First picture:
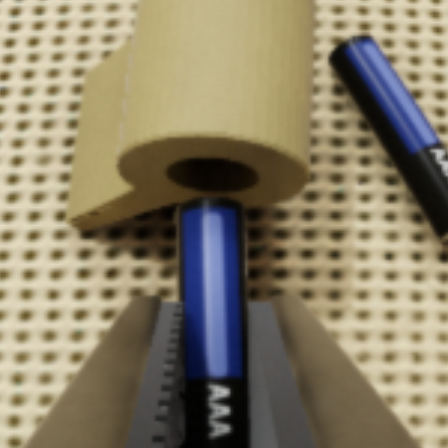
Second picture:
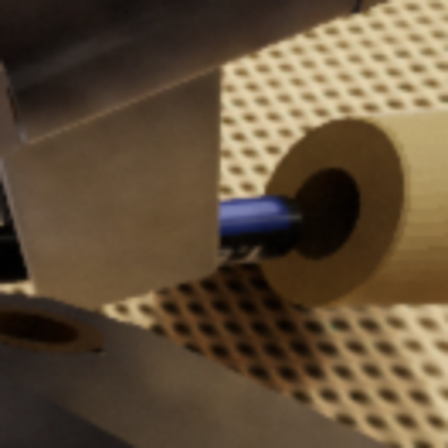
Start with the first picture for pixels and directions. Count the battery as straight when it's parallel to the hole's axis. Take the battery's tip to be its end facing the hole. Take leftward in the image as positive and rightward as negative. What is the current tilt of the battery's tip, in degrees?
6°
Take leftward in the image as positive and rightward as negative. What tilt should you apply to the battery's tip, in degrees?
-6°
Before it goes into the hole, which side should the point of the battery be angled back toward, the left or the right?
It should be angled back toward the right.
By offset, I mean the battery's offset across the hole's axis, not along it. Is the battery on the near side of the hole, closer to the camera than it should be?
No
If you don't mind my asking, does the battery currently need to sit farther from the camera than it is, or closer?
closer
